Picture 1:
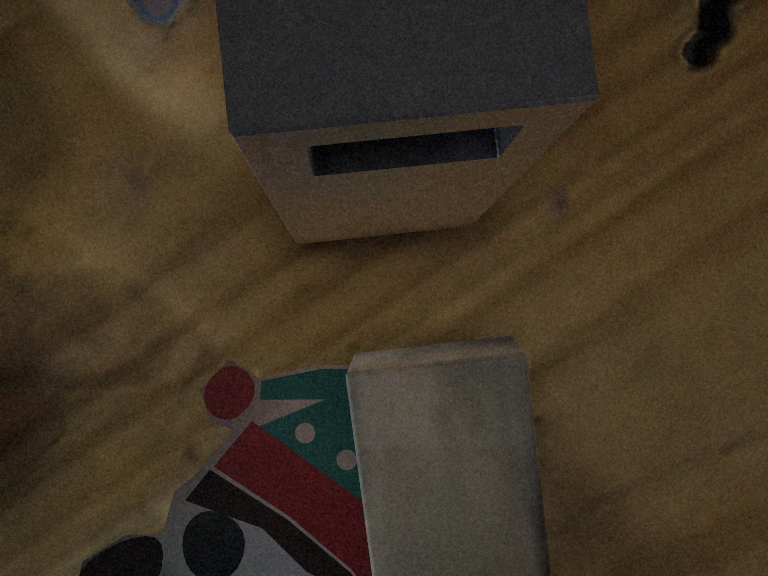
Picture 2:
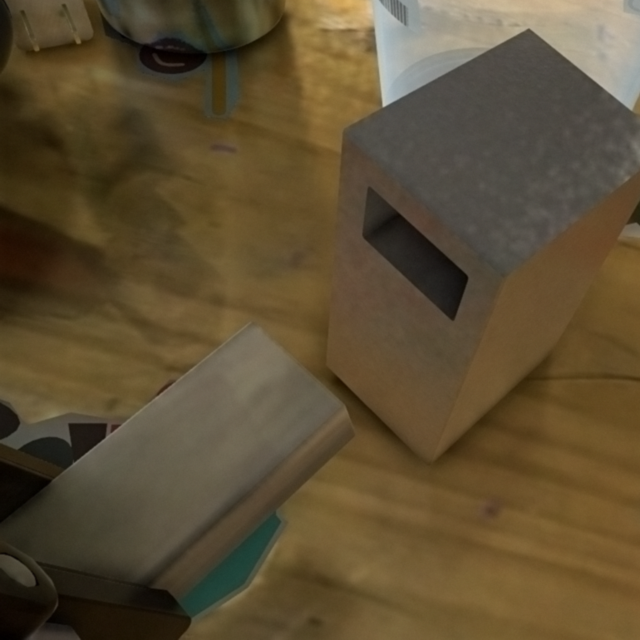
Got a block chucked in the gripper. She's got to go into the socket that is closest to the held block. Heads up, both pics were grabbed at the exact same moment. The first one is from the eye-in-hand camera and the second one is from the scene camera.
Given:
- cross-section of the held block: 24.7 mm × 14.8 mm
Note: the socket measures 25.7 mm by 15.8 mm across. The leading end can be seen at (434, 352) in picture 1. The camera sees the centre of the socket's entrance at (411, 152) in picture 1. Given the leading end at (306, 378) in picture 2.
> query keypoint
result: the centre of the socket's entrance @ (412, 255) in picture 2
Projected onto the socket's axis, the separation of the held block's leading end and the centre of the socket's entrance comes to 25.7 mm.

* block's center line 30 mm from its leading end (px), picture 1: (458, 552)
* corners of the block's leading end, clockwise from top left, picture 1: (353, 353), (513, 334), (527, 352), (344, 373)
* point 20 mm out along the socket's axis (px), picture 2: (328, 314)
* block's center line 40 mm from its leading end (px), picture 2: (114, 544)
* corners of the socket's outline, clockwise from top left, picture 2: (368, 184), (469, 276), (453, 322), (361, 236)
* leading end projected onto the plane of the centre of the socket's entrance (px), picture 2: (407, 302)
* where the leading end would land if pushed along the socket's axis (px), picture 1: (413, 176)
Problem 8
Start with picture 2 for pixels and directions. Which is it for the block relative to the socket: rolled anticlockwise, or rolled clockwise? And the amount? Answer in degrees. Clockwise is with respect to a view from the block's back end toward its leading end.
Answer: anticlockwise, 6°
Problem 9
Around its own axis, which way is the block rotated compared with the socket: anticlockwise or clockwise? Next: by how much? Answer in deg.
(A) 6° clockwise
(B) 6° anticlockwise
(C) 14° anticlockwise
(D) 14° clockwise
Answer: B
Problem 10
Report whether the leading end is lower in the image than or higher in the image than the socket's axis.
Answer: lower
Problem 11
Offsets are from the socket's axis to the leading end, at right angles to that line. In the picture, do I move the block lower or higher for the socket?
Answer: Move it higher in the picture.
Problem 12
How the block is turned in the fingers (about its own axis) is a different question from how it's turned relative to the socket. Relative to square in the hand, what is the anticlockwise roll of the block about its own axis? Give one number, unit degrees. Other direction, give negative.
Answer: -5
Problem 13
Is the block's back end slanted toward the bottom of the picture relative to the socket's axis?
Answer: yes
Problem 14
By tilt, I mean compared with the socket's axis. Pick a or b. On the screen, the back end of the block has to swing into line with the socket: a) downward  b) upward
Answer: b
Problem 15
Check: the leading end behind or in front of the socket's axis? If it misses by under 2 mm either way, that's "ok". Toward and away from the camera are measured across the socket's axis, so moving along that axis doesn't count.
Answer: behind
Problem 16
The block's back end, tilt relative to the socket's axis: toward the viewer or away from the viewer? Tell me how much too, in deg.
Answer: away, 8°
